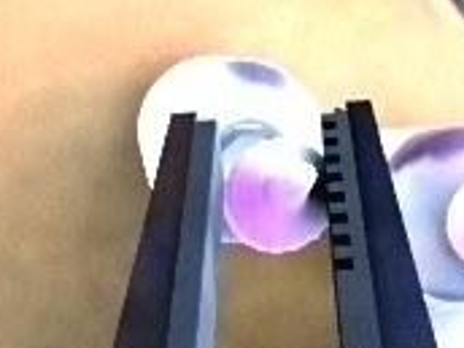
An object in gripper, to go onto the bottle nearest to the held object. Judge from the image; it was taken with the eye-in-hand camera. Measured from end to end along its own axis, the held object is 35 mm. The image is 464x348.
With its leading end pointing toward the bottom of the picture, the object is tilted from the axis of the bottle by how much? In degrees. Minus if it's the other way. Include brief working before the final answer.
Leading end at (274, 198)
30 mm back along its center line: (296, 177)
If it were straight, that would be at (291, 236)
The difference has a component of 57.7 px toward the top of the picture
At about 8.17 px/mm, that's 57.7 / 8.17 = 7.1 mm
Its tail end leans asin(7.1 / 30) = 14° that way, so its leading end points toward the bottom of the picture
Final answer: 14
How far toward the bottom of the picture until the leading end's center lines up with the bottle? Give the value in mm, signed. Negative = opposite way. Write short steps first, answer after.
Leading end at (274, 198), bottle at (250, 164)
Gap along the axis ≈ 4.9 mm
Pushed straight on, it lands at (272, 193)
Its miss has a component of 29.4 px toward the bottom of the picture
Scale that way ≈ 6.22 px/mm
Offset = 29.4 / 6.22 = 4.7 mm
Final answer: -4.7
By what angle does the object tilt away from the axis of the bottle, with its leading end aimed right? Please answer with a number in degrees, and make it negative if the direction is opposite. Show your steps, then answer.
Leading end at (274, 198)
30 mm back along its center line: (296, 177)
If it were straight, that would be at (291, 236)
The difference has a component of 6.2 px right
At about 8.16 px/mm, that's 6.2 / 8.16 = 0.8 mm
Its tail end leans asin(0.8 / 30) = 2° that way, so its leading end points left
Final answer: -2
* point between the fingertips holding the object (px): (274, 145)
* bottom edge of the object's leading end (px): (276, 253)
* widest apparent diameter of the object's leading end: 108 px
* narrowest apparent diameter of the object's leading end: 105 px
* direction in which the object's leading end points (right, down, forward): [-0.17, 0.23, 0.96]
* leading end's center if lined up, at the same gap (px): (251, 168)
